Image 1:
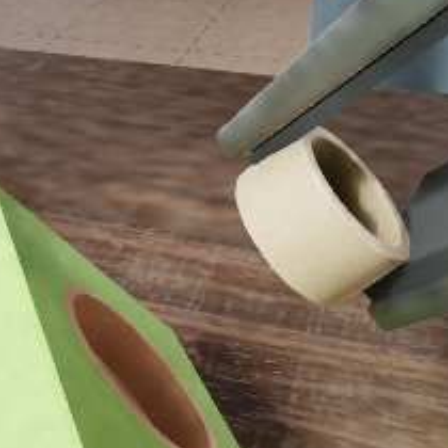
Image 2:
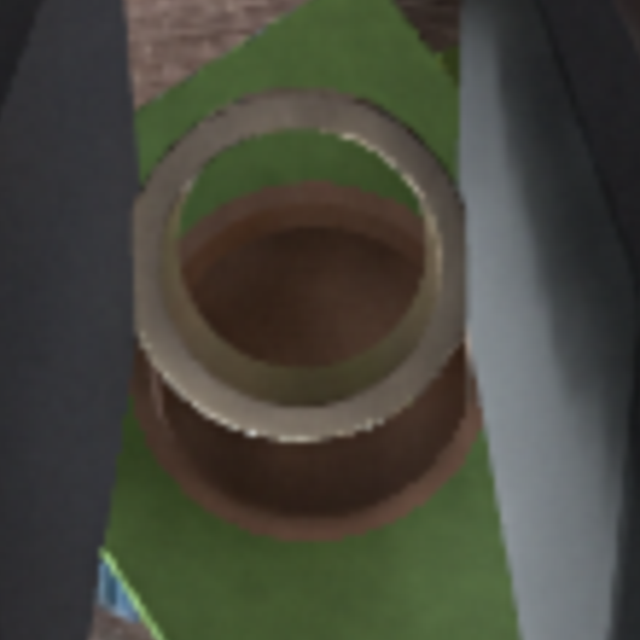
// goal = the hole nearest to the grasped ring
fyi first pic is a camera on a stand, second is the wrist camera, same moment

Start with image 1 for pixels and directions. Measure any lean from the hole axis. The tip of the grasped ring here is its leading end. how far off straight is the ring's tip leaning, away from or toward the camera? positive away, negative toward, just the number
+23°
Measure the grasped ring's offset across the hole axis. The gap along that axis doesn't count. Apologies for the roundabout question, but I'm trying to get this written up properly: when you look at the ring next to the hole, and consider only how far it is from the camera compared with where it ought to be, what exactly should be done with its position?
Move it closer to the camera
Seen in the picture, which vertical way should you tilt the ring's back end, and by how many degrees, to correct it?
Up, 5°
